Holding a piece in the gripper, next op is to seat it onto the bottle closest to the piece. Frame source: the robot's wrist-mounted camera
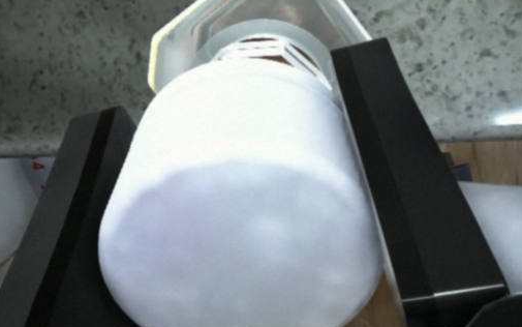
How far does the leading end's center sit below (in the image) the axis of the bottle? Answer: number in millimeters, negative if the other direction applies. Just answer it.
+3

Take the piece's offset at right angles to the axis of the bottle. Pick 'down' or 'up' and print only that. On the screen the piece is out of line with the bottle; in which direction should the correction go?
up

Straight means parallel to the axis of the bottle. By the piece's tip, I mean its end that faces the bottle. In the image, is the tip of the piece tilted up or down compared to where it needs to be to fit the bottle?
up

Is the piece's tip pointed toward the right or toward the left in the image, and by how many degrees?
Toward the left, 3.0°

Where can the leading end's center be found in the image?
(246, 156)

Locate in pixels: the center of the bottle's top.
(256, 123)

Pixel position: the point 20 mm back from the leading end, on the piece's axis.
(240, 255)

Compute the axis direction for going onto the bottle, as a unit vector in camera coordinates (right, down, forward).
[0.09, -0.16, 0.98]

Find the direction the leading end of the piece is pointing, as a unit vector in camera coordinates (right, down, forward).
[0.03, -0.40, 0.91]

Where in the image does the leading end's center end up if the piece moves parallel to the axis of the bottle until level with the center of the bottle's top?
(251, 140)
